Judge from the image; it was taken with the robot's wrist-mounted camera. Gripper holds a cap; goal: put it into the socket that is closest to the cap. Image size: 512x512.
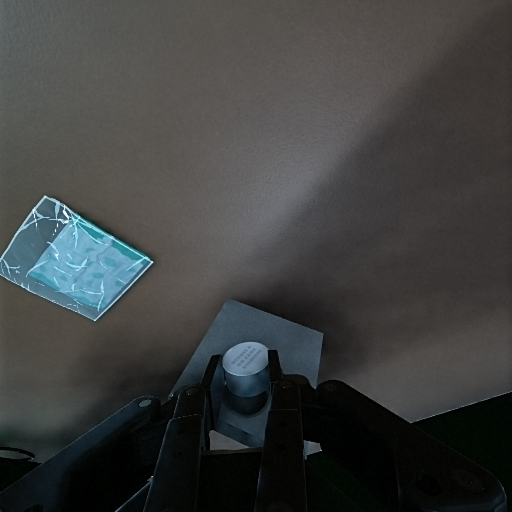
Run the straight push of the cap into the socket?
Not yet. Swing the cap's rear end 20° right and 17° towards the camera, pivoting on its leading end. Then slide it straight in.
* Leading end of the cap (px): (249, 377)
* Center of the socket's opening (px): (246, 389)
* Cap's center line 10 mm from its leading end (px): (247, 364)
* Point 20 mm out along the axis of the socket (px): (250, 375)
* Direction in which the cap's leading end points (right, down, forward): [0.12, 0.95, 0.29]
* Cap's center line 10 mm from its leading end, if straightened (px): (251, 369)
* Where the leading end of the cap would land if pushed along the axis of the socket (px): (246, 389)
